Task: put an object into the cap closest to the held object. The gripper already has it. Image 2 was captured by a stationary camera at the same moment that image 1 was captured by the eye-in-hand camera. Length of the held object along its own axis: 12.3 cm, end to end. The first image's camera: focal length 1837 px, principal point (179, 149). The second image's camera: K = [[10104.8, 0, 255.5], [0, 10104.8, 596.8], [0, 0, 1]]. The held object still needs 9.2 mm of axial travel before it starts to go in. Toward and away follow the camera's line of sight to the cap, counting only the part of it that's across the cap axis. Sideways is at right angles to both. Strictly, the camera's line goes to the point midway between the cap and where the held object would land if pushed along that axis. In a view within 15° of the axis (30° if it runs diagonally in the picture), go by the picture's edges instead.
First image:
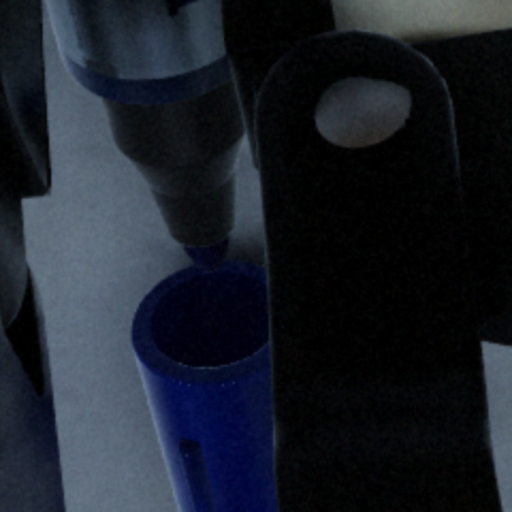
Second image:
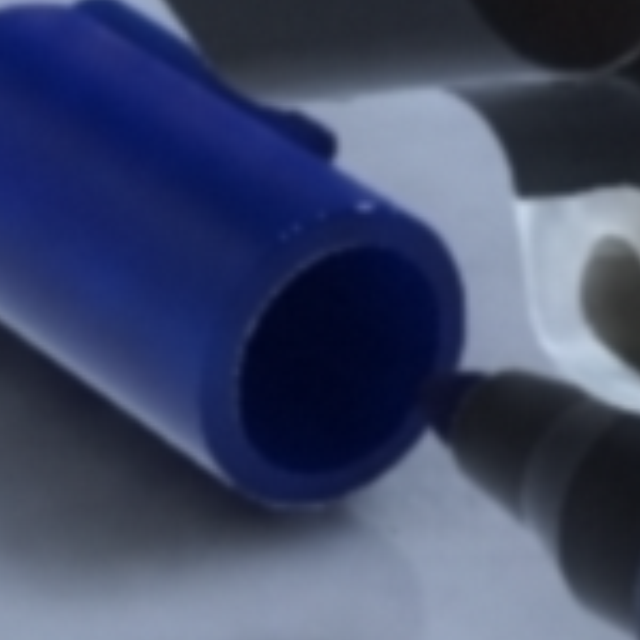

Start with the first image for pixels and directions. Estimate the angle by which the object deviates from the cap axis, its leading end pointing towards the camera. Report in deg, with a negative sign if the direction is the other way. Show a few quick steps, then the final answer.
If it were straight, the object would be seen about 47° from end-on
It's seen about 42° from end-on
Its tail end leans 47 - 42 = 5° nearer to the camera, so its leading end points further from the camera
So: -5

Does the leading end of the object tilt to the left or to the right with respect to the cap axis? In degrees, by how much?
0°

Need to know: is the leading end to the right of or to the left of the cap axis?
Right

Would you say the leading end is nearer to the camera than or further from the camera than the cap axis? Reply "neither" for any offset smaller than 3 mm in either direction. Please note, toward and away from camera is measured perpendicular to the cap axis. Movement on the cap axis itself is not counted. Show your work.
The first image: leading end at (211, 268), cap at (214, 318)
The second image: leading end at (426, 388), cap at (338, 360)
Let g be the gap along the axis, d the offset away from the first image's camera, and s the offset to the right in the first image
s ≈ 0.7 mm
In the first image it looks 4.9 mm out along the axis: 0.71 g + 0.7 d = 4.9
In the second image it looks -1.3 mm across the axis (down is positive): 0.76 d + 0.65 s = -1.3
Solving: g = 9.2 mm, d = -2.3 mm
So: neither
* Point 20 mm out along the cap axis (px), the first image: (183, 173)
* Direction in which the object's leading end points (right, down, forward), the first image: [0.15, 0.70, 0.70]
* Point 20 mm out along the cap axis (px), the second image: (554, 503)
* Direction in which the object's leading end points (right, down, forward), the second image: [-0.56, -0.32, 0.76]
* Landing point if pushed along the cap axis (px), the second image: (329, 324)
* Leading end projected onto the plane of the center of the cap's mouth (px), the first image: (224, 333)
